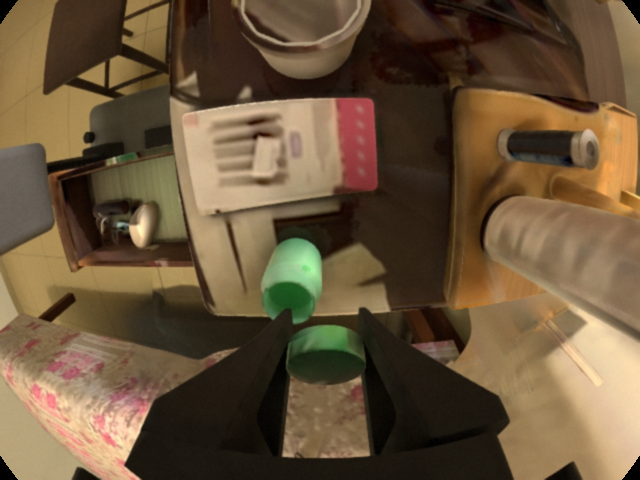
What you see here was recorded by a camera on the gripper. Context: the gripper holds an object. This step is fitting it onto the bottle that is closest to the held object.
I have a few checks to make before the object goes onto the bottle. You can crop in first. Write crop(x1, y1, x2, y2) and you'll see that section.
crop(210, 220, 420, 430)
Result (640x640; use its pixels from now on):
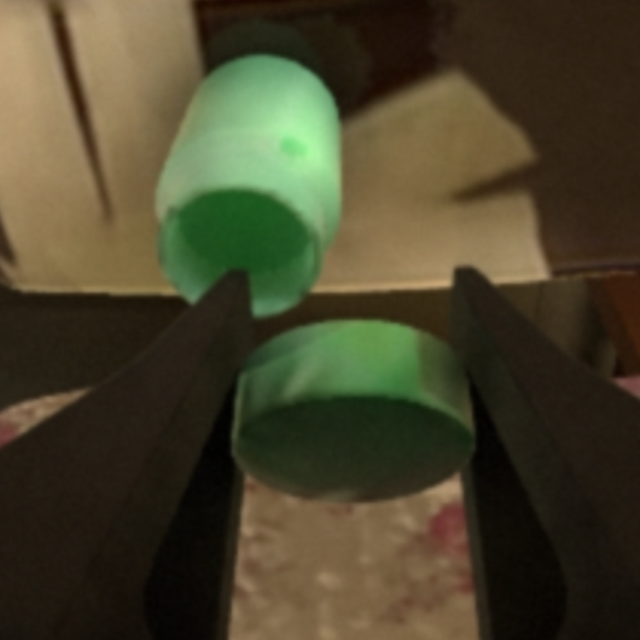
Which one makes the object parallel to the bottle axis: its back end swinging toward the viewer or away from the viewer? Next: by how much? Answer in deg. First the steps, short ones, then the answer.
If it were straight, the object would be seen about 43° from end-on
It's seen about 58° from end-on
Its back end leans 58 - 43 = 15° away from the viewer, so its leading end points toward the viewer
So: 15° toward
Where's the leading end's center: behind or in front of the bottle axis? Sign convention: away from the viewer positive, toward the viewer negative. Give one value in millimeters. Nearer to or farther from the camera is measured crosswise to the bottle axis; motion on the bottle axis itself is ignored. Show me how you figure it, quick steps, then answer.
Leading end at (352, 384), bottle at (238, 256)
Gap along the axis ≈ 20.3 mm
Pushed straight on, it lands at (350, 292)
Its miss has a component of 27.9 px away from the viewer
Scale that way ≈ 5.45 px/mm
Offset = 27.9 / 5.45 = 5.1 mm
So: +5.1
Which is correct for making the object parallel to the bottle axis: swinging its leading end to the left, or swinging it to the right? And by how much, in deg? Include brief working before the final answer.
Leading end at (352, 384)
10 mm back along its center line: (353, 451)
If it were straight, that would be at (353, 439)
The difference has a component of 1.9 px to the right
At about 8.28 px/mm, that's 1.9 / 8.28 = 0.2 mm
Its back end leans asin(0.2 / 10) = 1° that way, so its leading end points to the left
So: 1° right
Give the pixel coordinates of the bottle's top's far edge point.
(236, 322)
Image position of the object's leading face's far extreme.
(341, 437)
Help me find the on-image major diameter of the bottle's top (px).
170
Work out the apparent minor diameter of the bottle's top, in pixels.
138
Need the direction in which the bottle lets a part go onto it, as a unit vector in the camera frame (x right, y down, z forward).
[0.00, -0.35, 0.94]
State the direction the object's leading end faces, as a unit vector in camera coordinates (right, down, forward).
[0.00, -0.57, 0.82]
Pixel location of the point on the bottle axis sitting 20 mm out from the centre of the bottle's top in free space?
(222, 343)
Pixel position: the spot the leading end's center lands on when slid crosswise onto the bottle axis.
(222, 345)
